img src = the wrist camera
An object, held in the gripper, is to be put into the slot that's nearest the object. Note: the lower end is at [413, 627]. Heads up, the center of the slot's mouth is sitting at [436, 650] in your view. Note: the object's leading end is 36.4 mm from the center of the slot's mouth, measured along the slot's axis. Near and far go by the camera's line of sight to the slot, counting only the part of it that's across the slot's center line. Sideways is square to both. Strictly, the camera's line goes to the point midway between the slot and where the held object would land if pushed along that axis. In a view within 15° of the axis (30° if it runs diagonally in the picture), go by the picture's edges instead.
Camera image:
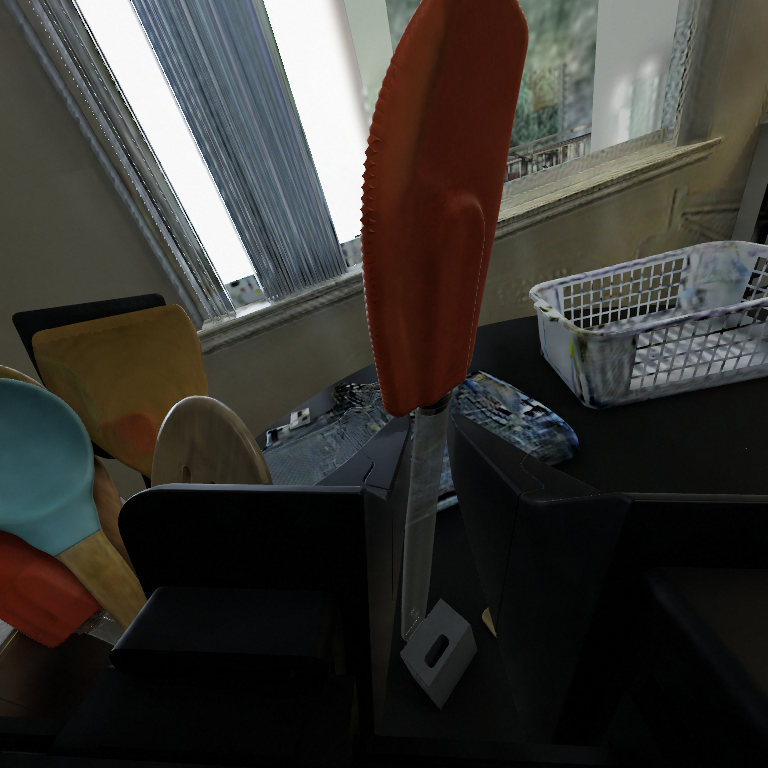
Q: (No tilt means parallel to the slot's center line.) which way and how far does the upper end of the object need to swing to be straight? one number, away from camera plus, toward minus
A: +8°
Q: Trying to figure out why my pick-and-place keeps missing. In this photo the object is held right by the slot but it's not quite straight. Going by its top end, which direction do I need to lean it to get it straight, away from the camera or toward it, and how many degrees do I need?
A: Away from the camera, 8°
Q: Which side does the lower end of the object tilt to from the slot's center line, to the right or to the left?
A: left
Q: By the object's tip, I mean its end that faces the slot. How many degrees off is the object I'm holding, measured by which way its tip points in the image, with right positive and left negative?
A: -12°
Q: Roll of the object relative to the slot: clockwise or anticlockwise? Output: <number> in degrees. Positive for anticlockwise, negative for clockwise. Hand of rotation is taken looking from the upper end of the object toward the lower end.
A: 4
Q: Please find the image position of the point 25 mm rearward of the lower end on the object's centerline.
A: [414, 608]
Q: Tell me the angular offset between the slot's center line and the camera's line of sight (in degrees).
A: 20
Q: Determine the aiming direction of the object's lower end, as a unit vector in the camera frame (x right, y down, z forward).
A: [0.02, 0.83, 0.56]
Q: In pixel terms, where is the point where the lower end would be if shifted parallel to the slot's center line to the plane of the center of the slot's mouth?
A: [425, 652]
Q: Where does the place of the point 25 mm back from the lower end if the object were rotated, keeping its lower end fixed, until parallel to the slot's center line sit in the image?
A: [403, 607]
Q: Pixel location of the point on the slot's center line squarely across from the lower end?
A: [426, 625]
